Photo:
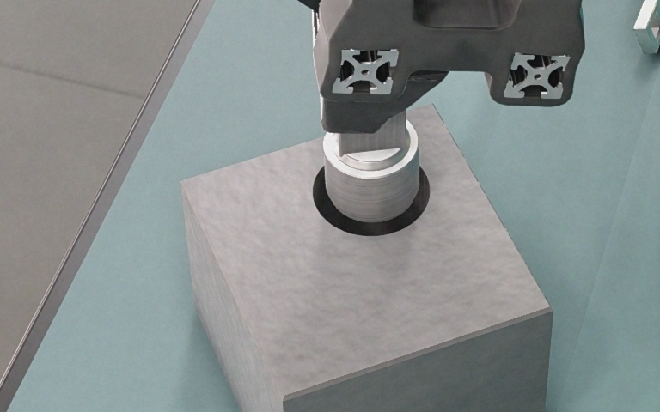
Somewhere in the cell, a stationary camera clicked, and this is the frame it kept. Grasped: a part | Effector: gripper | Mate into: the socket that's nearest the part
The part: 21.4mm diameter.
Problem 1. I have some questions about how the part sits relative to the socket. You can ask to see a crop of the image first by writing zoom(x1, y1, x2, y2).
zoom(280, 70, 510, 300)
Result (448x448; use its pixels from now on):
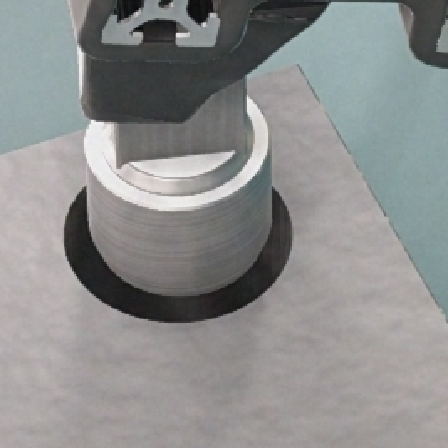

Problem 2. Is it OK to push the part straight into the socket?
Yes. It's lined up and straight, so push it straight in.
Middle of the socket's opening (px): (177, 234)
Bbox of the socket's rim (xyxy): [63, 148, 292, 323]
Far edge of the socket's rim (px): (176, 148)
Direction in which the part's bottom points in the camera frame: [0.04, 0.65, 0.76]

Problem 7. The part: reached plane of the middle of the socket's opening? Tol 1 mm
Yes
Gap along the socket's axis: 0.3 mm
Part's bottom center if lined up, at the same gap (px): (177, 232)
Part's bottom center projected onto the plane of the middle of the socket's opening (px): (181, 236)
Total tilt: 1.1 deg
